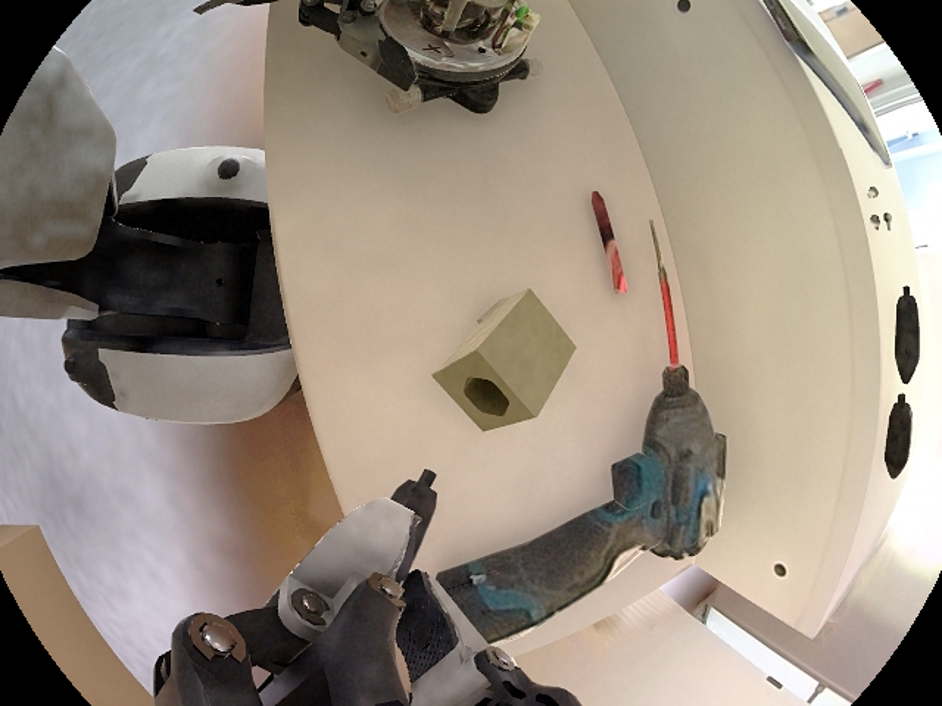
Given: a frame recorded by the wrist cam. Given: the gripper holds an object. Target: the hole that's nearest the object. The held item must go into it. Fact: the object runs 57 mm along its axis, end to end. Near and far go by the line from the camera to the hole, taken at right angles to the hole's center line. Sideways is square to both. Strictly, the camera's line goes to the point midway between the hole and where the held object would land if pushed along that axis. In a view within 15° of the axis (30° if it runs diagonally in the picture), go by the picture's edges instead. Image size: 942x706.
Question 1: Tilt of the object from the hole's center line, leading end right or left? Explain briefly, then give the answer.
Leading end at (430, 472)
10 mm back along its center line: (418, 495)
If it were straight, that would be at (414, 493)
The difference has a component of 4.7 px right
At about 2.79 px/mm, that's 4.7 / 2.79 = 1.7 mm
Its tail end leans asin(1.7 / 10) = 10° that way, so its leading end points left
Answer: Left
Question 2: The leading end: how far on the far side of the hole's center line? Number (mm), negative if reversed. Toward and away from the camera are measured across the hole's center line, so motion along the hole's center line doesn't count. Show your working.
Leading end at (430, 472), hole at (485, 397)
Gap along the axis ≈ 35.0 mm
Pushed straight in, it lands at (478, 409)
Its miss has a component of 14.3 px farther from the camera
Scale that way ≈ 1.35 px/mm
Offset = 14.3 / 1.35 = 10.6 mm
Answer: +10.6
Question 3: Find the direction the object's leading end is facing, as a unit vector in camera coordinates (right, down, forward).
[0.38, -0.68, 0.62]
